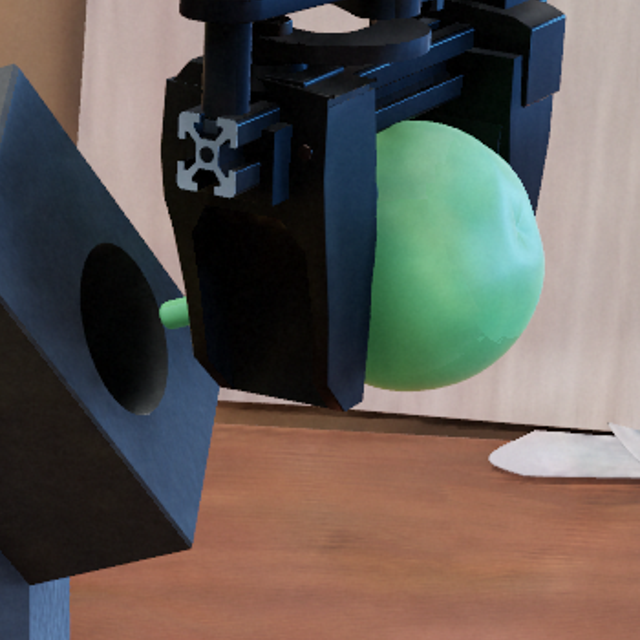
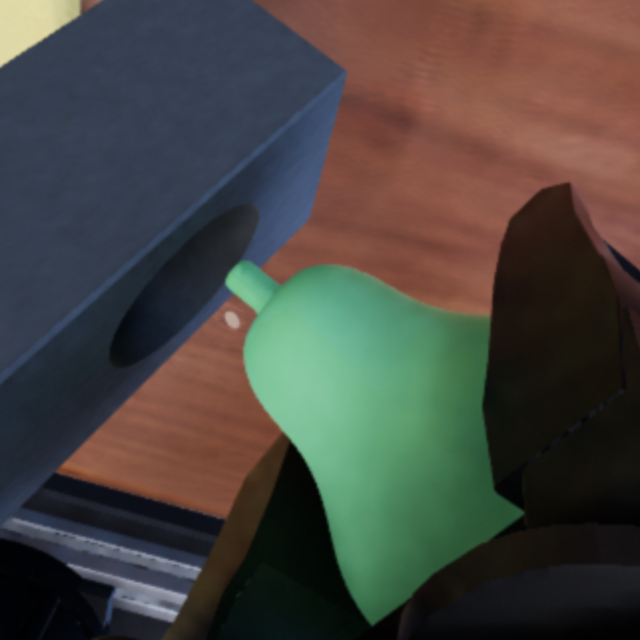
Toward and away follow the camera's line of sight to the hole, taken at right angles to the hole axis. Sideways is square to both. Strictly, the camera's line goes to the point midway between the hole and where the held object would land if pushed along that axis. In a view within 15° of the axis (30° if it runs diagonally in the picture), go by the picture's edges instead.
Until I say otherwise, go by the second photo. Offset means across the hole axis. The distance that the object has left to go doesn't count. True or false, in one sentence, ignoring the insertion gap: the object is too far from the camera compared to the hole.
False, it is not too far from the camera.
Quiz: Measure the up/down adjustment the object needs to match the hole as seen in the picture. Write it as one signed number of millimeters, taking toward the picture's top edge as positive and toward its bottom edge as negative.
-5 mm
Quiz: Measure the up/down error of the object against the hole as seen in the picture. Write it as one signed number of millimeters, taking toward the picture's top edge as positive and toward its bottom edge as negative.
+5 mm
